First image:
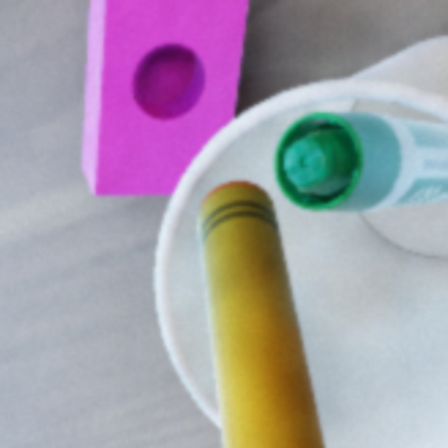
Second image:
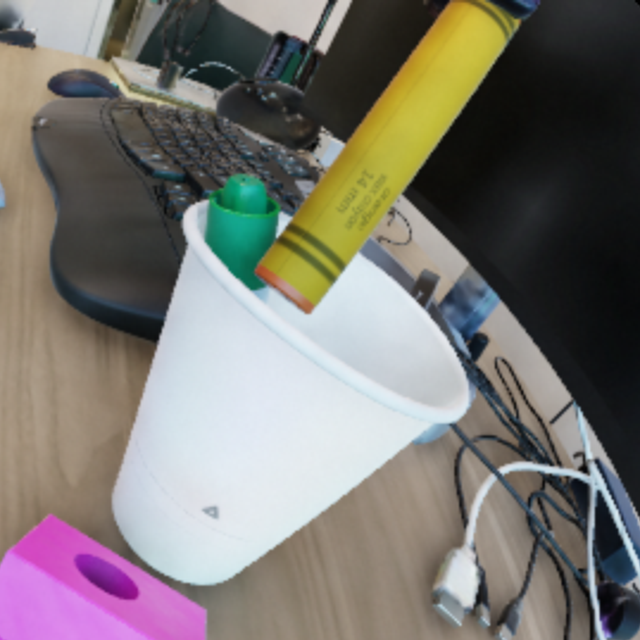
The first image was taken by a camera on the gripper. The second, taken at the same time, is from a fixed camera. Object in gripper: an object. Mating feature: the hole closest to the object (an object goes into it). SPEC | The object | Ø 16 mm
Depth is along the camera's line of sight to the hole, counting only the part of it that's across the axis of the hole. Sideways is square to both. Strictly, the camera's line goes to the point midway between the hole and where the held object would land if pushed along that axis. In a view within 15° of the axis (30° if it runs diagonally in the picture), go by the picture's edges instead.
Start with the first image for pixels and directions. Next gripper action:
Swing the object's tail end 9.2 deg to the right and 6.1 deg toward the top of the picture, pivoting on its leading end. Shift the object 3.1 mm to the right. Then slide it straight in.
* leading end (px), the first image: (235,214)
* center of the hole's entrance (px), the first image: (169,82)
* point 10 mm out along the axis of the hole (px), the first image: (177,95)
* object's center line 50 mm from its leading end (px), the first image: (259,361)
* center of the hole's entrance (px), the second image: (107,576)
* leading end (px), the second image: (280,294)
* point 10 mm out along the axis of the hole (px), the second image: (127,544)
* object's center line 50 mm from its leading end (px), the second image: (398,134)
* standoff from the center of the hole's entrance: 80.5 mm
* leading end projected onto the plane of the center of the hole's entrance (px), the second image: (108,582)
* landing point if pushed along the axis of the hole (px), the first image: (157,85)

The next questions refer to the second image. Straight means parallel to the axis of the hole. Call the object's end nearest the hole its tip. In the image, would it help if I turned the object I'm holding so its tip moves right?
Yes

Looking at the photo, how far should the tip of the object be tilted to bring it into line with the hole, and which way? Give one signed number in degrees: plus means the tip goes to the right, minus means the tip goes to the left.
6.8°
